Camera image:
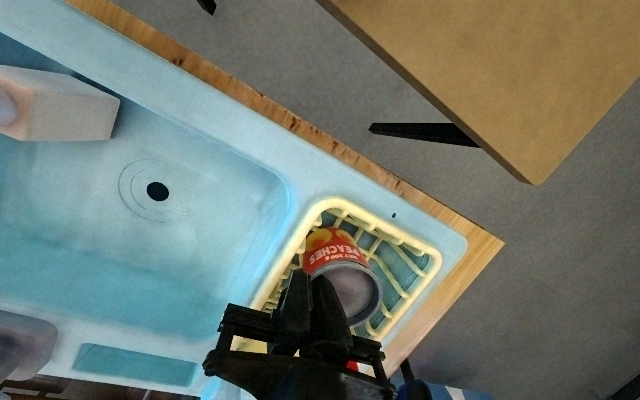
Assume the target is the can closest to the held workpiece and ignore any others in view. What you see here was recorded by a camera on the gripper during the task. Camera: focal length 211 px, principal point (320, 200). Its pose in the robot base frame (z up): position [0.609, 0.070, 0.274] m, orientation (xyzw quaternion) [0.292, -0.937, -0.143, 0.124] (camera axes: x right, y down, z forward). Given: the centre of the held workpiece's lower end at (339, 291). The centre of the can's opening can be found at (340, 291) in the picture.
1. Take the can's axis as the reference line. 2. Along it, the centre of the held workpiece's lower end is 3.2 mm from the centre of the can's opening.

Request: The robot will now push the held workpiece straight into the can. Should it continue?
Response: No. Tilt the held workpiece's back end 4° right, pivoting on its leading end. Shift the held workpiece 0.0005 m right and 0.0030 m to the far side. Then slide it straight in.
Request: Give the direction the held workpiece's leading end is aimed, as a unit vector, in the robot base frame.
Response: [-0.06, -0.04, -1.00]
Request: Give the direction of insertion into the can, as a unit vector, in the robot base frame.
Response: [0.00, 0.00, -1.00]
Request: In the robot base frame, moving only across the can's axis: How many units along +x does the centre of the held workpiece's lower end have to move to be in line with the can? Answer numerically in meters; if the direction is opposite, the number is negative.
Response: -0.0027
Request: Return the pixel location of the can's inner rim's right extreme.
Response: (374, 279)
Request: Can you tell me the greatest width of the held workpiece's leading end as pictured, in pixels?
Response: 73
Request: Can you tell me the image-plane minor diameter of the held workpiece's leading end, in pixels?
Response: 57
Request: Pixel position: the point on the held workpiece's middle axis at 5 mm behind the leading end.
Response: (340, 296)
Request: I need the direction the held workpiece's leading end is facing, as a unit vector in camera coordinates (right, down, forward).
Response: [-0.08, -0.34, 0.94]
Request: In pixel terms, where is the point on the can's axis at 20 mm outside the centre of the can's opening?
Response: (346, 311)
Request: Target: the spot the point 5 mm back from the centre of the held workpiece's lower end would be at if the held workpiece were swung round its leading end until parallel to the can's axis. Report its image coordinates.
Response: (341, 296)
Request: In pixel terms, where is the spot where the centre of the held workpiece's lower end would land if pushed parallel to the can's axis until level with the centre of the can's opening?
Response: (338, 288)
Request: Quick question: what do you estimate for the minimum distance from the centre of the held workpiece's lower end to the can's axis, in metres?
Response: 0.0031
